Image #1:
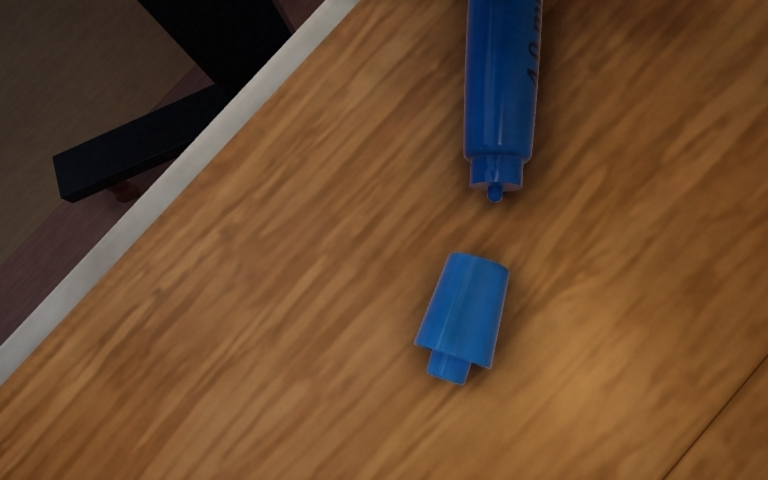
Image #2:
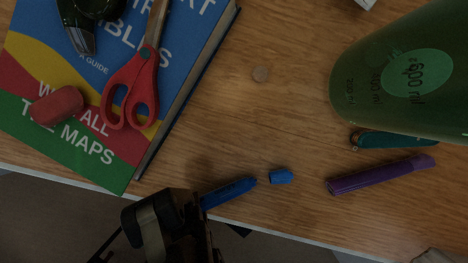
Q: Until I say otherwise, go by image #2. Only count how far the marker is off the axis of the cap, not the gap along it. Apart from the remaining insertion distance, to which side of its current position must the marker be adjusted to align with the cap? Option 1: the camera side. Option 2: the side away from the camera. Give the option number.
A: 1
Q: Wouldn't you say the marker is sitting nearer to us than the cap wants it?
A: No
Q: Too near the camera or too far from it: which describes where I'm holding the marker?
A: Too far from it.
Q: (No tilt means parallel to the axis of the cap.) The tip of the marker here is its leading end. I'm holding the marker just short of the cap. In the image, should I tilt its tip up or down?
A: Down
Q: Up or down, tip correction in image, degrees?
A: Down 15°
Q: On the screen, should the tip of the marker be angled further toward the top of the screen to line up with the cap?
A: No
